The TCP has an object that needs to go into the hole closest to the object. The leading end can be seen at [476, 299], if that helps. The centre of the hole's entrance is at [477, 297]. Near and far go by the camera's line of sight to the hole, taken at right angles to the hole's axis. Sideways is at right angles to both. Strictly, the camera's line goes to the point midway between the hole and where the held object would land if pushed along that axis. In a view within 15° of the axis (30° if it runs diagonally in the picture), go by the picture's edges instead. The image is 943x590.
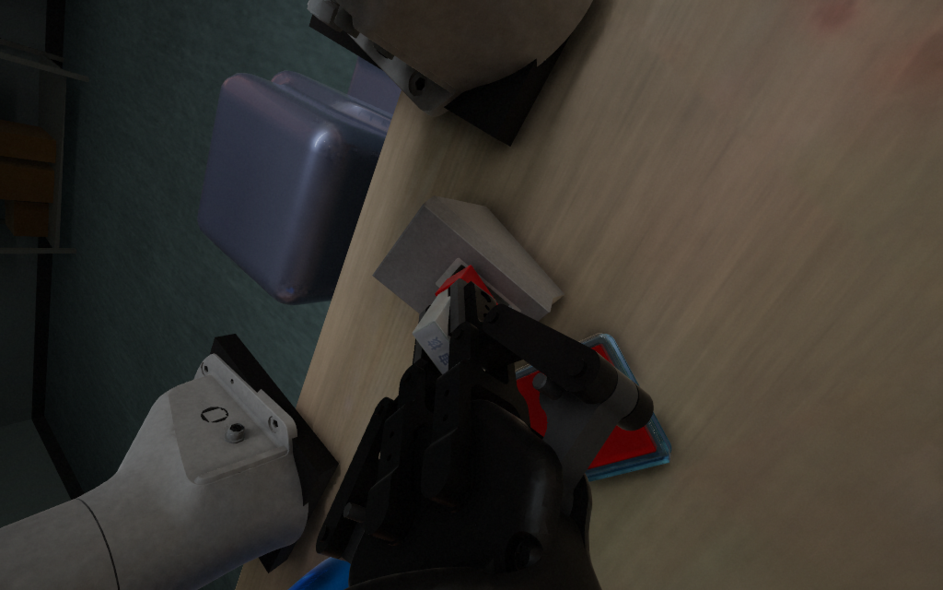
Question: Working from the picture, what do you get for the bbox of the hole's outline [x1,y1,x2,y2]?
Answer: [442, 264, 514, 328]
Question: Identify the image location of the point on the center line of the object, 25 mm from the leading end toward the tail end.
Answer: [466, 317]
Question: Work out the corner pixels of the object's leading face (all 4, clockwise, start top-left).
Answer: [445, 279], [471, 264], [507, 318], [482, 331]
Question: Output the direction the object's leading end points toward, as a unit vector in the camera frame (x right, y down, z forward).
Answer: [0.22, -0.37, 0.90]
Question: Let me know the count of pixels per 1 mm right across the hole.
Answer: 1.7
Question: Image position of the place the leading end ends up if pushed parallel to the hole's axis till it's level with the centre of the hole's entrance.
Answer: [479, 294]
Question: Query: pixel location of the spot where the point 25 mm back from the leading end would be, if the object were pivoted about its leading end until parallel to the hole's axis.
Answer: [464, 322]
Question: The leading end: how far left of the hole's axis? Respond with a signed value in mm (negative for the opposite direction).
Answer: -0.2
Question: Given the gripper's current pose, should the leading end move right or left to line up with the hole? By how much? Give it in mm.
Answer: 0.2 mm left
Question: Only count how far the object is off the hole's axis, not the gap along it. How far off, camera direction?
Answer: 2.0 mm too close to the camera.
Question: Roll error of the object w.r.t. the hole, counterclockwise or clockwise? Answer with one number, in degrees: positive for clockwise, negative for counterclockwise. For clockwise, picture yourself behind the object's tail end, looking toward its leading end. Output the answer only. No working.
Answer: 16
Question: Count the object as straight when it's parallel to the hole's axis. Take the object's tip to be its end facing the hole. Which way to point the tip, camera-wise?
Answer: Toward the camera.
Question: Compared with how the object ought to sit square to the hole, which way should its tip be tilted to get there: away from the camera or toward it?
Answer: Toward it
